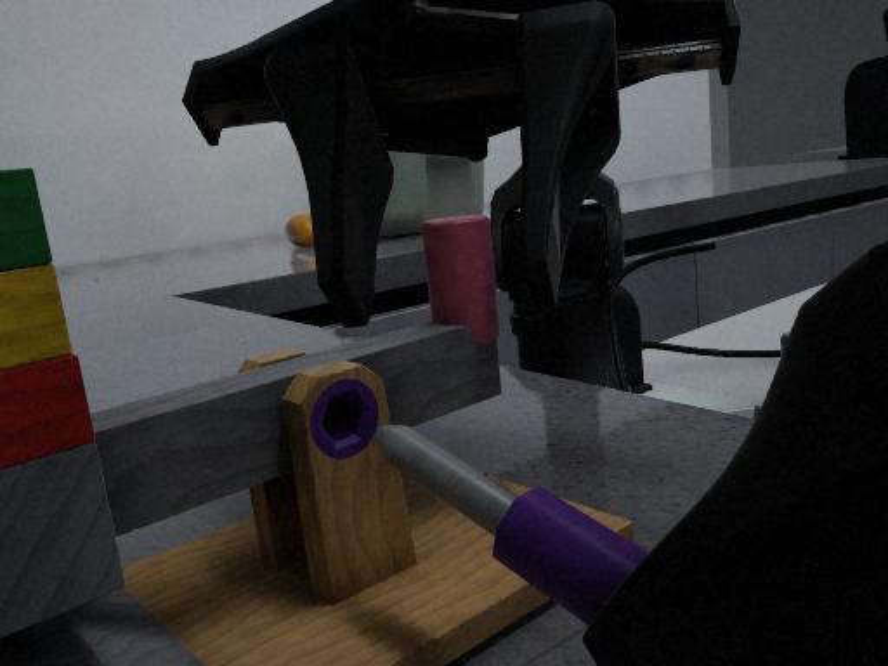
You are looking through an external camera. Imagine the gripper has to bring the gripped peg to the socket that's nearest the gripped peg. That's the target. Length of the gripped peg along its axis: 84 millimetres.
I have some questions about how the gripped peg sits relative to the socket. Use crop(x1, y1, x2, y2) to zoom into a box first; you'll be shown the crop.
crop(270, 330, 510, 570)
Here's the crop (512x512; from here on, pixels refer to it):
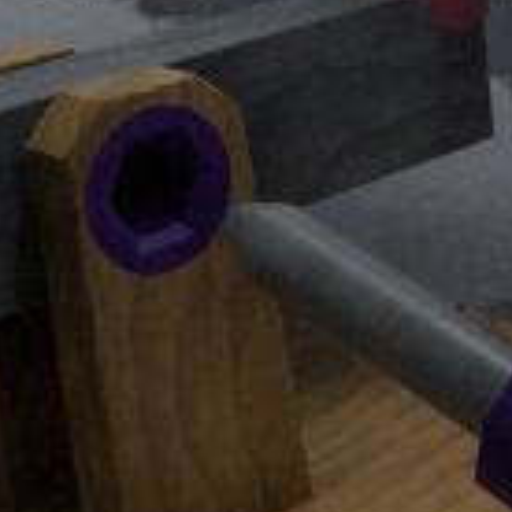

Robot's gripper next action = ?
Swing the gripped peg's tail end 12° up in the image and 11° towards the camera, pivoting on its leading end. Shift the gripped peg 1 mm up in the image. Then guide it straight in.

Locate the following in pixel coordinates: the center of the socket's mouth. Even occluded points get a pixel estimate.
x=159, y=190

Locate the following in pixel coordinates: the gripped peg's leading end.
x=238, y=221

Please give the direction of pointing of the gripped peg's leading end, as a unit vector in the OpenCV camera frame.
[-0.69, -0.35, 0.63]

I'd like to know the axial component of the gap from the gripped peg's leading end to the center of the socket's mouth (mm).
13 mm

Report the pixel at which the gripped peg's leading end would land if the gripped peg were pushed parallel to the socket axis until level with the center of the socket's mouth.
x=158, y=195
